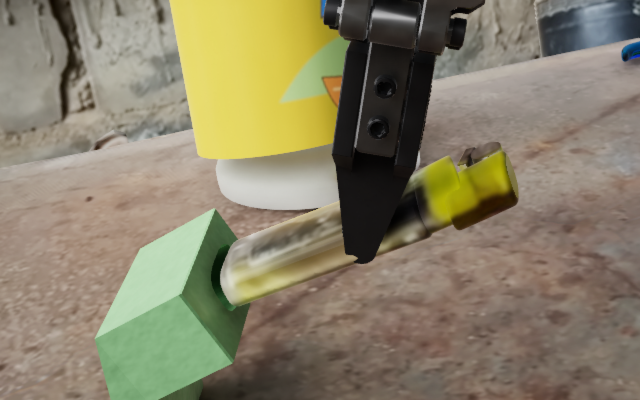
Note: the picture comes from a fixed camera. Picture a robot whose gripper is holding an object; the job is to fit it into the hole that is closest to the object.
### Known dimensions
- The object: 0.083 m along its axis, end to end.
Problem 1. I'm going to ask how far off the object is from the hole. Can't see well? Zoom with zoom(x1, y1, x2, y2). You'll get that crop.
zoom(150, 0, 530, 380)
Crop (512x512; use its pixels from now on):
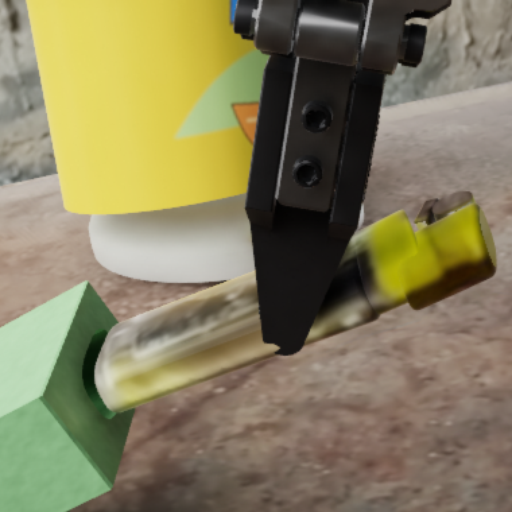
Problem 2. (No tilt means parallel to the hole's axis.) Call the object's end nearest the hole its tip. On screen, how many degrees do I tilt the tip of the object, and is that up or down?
6°, down
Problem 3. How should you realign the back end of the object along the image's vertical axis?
Tilt it up
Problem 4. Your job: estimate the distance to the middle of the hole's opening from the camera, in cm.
30.0 cm
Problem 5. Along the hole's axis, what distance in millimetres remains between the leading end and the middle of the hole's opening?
2.6 mm
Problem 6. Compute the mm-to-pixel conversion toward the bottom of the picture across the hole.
4.8
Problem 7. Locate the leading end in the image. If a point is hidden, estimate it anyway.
(111, 369)
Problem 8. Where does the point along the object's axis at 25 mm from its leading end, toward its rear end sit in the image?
(218, 328)
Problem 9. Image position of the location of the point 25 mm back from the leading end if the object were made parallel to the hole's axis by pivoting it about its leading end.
(212, 317)
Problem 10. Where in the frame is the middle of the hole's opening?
(105, 372)
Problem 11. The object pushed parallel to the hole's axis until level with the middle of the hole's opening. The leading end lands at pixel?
(101, 375)
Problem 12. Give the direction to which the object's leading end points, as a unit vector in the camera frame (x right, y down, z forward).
[-0.88, 0.35, 0.30]
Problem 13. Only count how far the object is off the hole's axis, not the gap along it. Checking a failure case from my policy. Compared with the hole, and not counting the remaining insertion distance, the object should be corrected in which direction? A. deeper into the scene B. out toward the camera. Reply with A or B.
A
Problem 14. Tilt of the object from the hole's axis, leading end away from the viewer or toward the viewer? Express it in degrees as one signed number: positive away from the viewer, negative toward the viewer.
-1
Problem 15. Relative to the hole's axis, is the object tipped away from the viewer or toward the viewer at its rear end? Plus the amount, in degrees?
away, 1 degree
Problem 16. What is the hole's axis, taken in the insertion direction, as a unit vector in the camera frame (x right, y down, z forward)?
[-0.84, 0.44, 0.32]
